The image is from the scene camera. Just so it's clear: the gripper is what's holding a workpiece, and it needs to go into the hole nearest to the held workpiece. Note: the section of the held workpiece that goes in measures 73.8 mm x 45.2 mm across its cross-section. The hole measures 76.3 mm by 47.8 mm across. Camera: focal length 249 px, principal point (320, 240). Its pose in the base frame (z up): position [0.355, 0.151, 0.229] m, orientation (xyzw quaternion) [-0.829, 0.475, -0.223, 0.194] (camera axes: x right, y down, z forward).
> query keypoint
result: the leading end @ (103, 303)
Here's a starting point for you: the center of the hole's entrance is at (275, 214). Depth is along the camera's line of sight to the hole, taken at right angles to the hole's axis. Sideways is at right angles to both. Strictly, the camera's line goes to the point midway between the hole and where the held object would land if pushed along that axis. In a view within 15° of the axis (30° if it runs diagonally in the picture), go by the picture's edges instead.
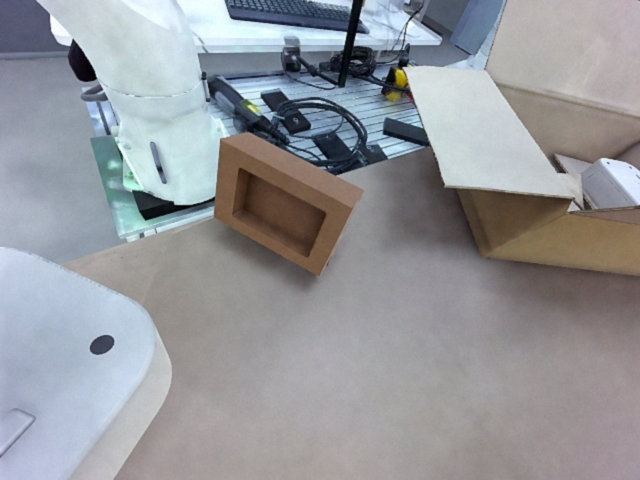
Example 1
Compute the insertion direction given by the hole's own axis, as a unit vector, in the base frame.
[0.94, 0.00, -0.33]

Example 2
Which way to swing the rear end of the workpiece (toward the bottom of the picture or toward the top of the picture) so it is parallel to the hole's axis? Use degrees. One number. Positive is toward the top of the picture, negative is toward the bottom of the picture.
11

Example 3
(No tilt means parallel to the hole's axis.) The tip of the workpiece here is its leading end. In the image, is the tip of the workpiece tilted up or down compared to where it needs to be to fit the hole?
up

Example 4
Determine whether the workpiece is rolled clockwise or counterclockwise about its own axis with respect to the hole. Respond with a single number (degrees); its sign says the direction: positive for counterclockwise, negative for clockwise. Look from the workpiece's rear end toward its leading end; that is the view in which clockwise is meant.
-3

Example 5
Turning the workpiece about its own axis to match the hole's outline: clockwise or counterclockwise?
counterclockwise

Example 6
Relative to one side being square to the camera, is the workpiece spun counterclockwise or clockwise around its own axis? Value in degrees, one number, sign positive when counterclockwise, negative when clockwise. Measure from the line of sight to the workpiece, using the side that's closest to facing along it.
30

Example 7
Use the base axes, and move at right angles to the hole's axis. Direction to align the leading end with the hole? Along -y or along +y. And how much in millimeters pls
-y, 11 mm

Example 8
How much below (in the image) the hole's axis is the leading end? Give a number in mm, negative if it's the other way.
-15

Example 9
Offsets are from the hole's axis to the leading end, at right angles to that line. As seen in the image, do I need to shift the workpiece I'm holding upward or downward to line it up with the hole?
downward

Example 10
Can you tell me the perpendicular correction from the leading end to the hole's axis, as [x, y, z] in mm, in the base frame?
[-3.4, -10.9, -9.8]

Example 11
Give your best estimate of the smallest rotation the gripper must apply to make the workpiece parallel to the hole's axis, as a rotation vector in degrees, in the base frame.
[-2, 10, -7]
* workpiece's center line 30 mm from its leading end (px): (17, 383)
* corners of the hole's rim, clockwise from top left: (238, 166), (327, 212), (307, 258), (231, 216)
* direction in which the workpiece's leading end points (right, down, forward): [0.30, -0.66, 0.69]
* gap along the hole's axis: 120 mm
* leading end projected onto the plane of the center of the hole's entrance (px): (266, 197)
